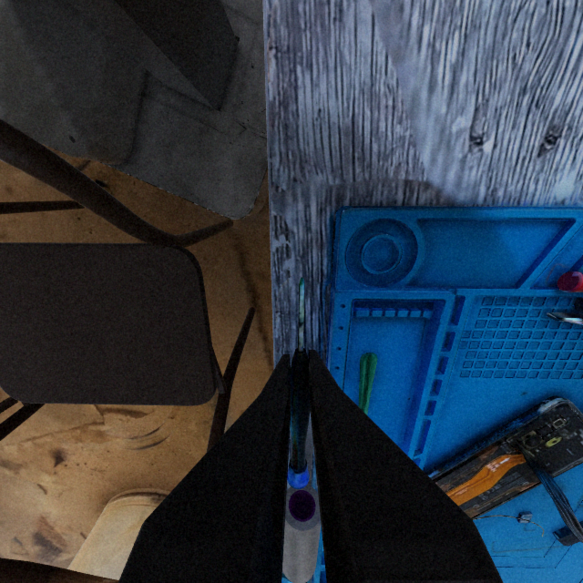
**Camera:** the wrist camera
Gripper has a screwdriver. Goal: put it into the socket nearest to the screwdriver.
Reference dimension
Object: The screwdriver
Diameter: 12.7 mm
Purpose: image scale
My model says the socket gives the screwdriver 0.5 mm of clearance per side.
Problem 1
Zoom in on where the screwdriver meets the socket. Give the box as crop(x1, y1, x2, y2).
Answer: crop(240, 400, 380, 540)
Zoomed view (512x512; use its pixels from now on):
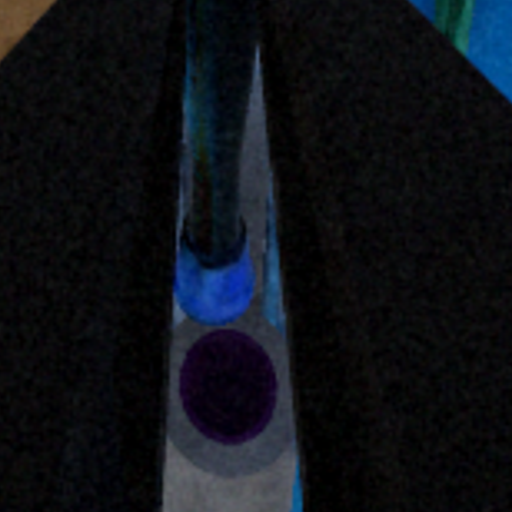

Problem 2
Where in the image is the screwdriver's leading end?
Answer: (212, 284)

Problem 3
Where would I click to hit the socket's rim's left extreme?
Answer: (186, 378)

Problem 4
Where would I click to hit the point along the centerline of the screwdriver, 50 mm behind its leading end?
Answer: (218, 39)

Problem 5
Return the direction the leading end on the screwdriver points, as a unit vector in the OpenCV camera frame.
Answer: [0.00, 0.93, 0.36]

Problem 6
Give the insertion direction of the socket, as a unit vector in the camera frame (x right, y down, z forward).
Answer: [-0.03, 0.93, 0.36]

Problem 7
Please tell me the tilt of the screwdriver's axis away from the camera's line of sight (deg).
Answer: 32 degrees

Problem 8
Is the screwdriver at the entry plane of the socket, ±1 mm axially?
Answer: No

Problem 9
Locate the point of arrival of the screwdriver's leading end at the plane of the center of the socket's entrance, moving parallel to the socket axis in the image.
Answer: (207, 380)

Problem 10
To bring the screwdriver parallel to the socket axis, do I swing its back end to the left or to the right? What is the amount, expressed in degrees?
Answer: Right, 1 degree

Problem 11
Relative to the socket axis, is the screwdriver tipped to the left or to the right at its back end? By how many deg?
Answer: Left, 1 degree

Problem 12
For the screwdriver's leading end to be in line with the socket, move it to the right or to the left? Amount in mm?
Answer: Right, 3.4 mm
